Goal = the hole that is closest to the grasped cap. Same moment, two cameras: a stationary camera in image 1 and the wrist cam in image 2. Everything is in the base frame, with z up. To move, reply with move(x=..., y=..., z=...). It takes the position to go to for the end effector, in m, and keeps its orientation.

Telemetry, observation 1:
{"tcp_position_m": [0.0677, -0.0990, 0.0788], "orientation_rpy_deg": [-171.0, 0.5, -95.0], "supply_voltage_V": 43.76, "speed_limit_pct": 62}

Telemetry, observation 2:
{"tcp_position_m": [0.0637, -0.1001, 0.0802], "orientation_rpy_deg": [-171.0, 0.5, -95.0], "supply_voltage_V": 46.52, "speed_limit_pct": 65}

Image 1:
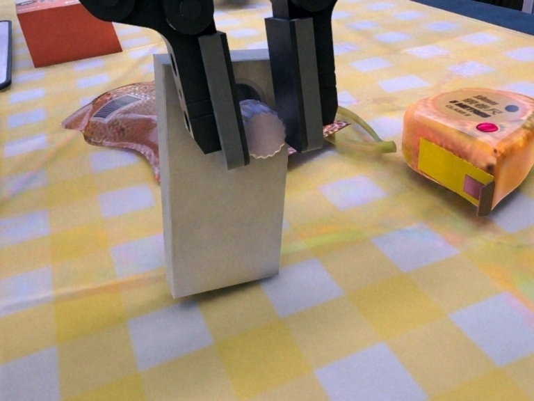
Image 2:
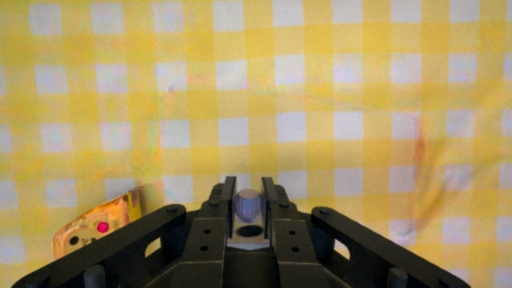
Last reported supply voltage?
46.52 V
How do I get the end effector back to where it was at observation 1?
move(x=0.0677, y=-0.0990, z=0.0788)
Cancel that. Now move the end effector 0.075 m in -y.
move(x=0.0637, y=-0.1751, z=0.0802)
